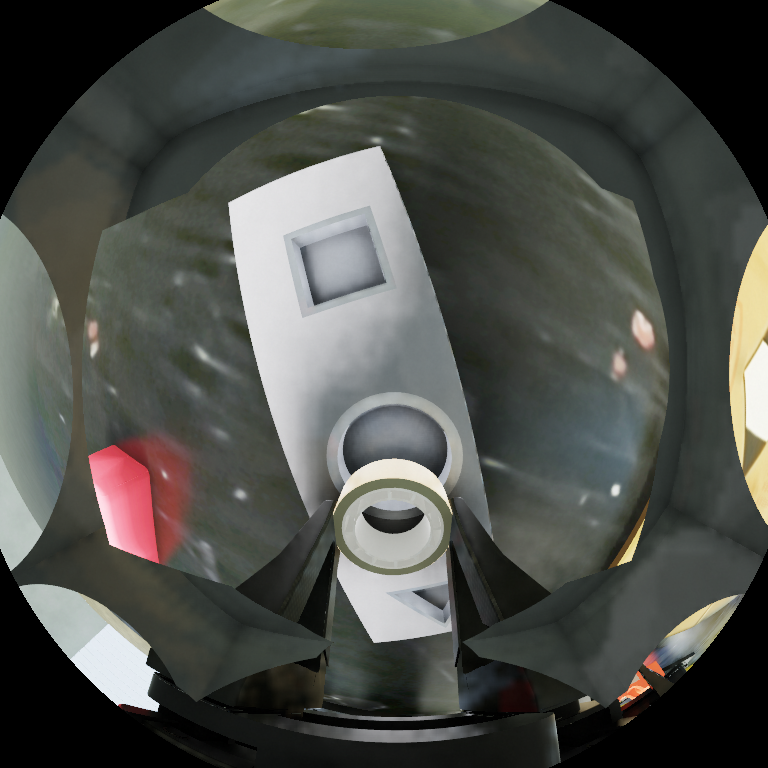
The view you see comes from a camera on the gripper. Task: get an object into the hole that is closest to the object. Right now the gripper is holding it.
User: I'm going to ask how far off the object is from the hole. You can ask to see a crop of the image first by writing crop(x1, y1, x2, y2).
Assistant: crop(240, 290, 560, 610)
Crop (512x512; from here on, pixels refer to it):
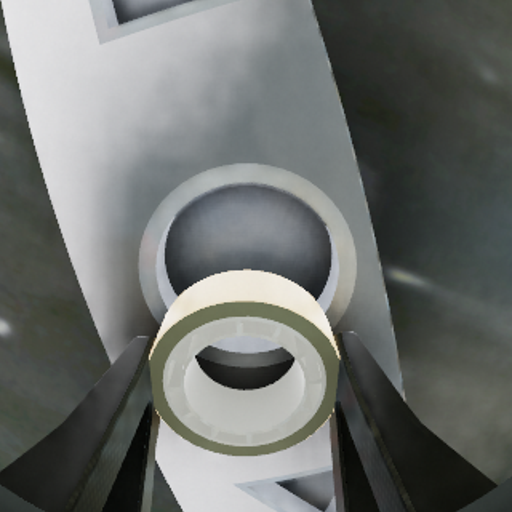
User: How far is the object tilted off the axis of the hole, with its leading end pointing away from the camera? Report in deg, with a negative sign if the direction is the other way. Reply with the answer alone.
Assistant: 0
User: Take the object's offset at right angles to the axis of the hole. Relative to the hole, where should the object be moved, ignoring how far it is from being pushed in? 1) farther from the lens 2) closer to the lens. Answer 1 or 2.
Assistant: 2
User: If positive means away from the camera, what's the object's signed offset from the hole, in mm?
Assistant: +20 mm
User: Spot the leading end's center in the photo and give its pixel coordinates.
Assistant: [245, 348]
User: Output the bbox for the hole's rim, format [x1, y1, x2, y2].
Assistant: [156, 182, 338, 352]
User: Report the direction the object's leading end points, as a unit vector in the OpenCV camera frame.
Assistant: [0.04, -0.09, 1.00]
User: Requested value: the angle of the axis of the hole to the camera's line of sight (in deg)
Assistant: 20
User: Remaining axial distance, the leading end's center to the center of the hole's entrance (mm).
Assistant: 1 mm
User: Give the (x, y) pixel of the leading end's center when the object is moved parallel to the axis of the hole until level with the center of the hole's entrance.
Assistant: [245, 346]
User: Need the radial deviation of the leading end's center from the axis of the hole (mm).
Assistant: 20
